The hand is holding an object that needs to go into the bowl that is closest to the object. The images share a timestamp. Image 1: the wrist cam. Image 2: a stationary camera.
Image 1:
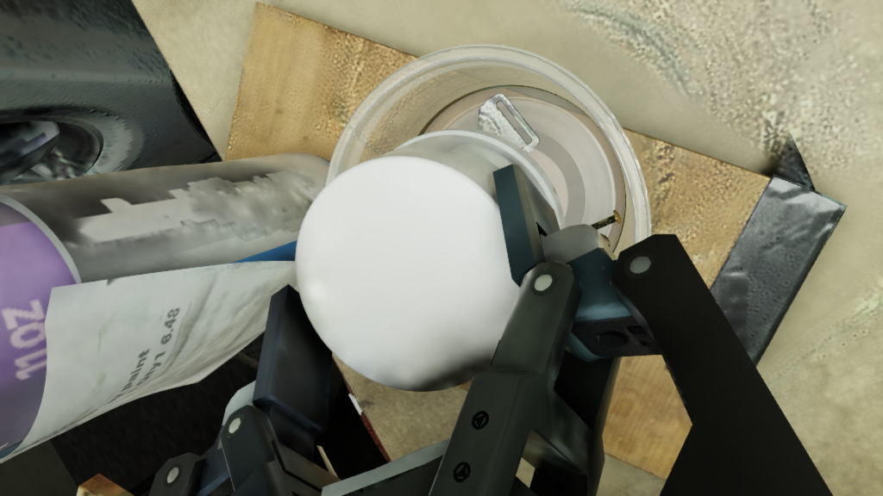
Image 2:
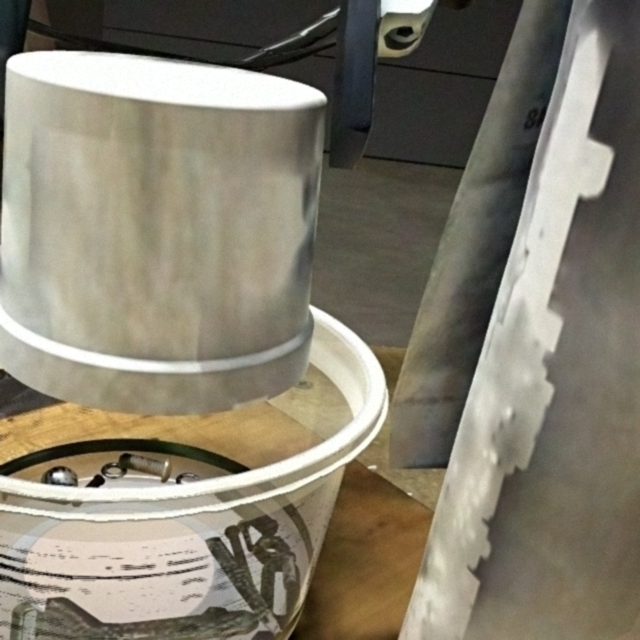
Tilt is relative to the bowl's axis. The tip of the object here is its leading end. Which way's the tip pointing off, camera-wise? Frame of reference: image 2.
Toward the camera.

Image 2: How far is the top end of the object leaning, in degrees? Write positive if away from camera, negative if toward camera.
+2°

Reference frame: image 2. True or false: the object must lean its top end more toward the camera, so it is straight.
True

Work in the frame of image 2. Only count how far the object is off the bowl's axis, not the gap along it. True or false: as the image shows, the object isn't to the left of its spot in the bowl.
True

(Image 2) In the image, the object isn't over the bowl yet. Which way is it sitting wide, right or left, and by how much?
Right, 5 mm

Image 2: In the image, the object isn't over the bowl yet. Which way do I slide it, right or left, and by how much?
Left, 5 mm
